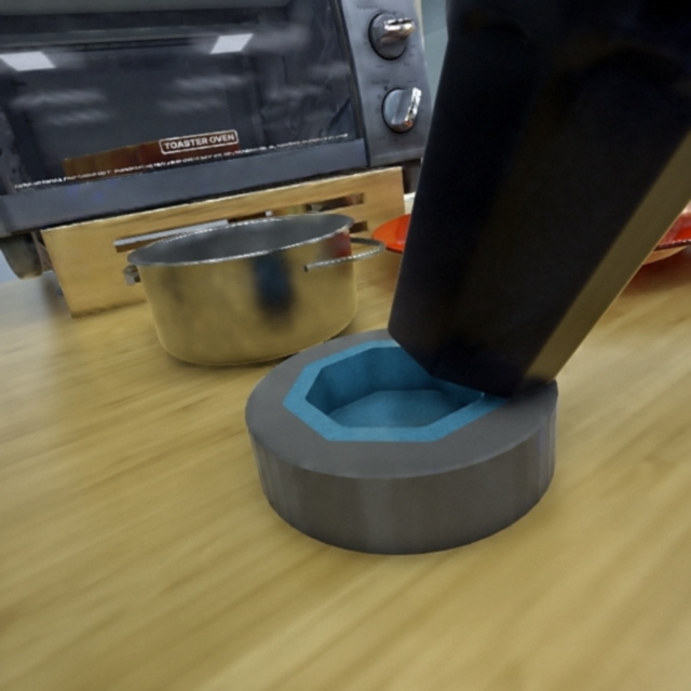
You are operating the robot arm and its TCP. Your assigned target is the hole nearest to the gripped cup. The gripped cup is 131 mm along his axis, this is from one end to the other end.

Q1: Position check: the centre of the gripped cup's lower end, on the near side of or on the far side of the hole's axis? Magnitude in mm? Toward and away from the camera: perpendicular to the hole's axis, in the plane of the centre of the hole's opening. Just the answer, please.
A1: 3.8 mm to the far side
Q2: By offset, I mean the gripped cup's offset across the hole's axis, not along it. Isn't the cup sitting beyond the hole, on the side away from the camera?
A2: Yes
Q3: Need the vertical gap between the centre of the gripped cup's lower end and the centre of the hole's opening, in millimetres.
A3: 10.6
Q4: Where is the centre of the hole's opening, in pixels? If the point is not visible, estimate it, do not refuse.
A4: [394, 380]
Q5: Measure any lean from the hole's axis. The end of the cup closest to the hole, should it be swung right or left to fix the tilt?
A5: It should be swung right.
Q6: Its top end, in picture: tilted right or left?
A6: right
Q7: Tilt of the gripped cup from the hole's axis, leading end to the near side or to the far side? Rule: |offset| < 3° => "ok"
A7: far side
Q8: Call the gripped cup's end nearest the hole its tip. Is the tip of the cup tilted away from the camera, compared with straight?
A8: Yes
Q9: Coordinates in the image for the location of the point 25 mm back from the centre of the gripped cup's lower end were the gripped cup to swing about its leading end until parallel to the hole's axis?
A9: [464, 259]
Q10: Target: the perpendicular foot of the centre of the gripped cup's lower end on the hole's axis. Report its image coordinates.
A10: [391, 350]
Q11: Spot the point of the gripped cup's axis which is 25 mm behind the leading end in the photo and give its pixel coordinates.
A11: [500, 268]
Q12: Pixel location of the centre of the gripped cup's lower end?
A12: [468, 339]
